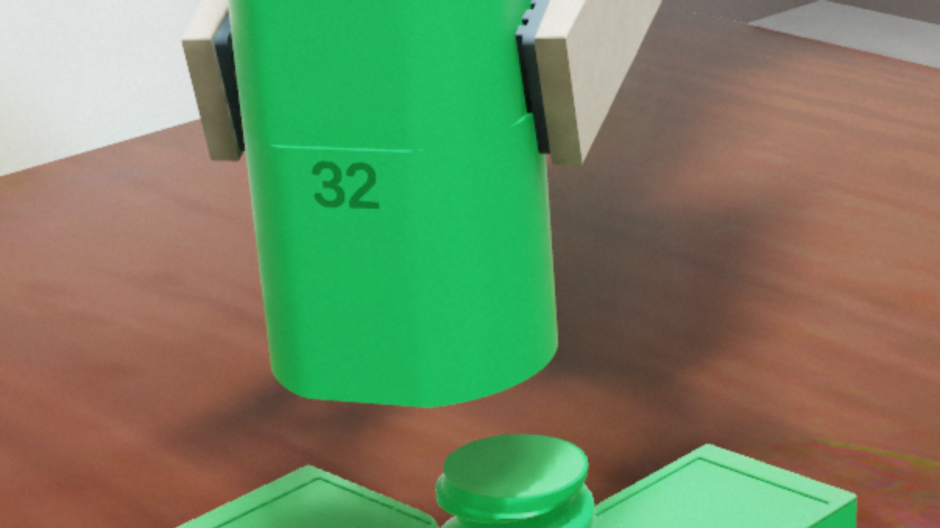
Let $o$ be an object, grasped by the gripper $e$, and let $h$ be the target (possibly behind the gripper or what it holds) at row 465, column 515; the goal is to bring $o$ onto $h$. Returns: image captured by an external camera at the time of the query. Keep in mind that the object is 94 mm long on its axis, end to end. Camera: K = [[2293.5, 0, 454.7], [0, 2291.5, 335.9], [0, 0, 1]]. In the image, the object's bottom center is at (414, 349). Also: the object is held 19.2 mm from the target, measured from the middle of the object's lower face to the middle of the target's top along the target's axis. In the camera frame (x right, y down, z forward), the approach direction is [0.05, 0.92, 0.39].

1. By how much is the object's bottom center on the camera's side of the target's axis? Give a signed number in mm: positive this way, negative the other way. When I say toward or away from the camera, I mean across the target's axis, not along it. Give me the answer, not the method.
-1.1
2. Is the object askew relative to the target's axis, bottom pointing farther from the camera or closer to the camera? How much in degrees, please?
Closer, 1°
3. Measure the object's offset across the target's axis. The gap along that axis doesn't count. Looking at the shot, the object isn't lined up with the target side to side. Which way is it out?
Left
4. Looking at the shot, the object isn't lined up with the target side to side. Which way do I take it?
Right
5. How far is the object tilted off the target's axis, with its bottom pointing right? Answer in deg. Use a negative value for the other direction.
1
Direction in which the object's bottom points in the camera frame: [0.08, 0.92, 0.38]
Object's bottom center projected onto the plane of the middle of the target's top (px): (421, 467)
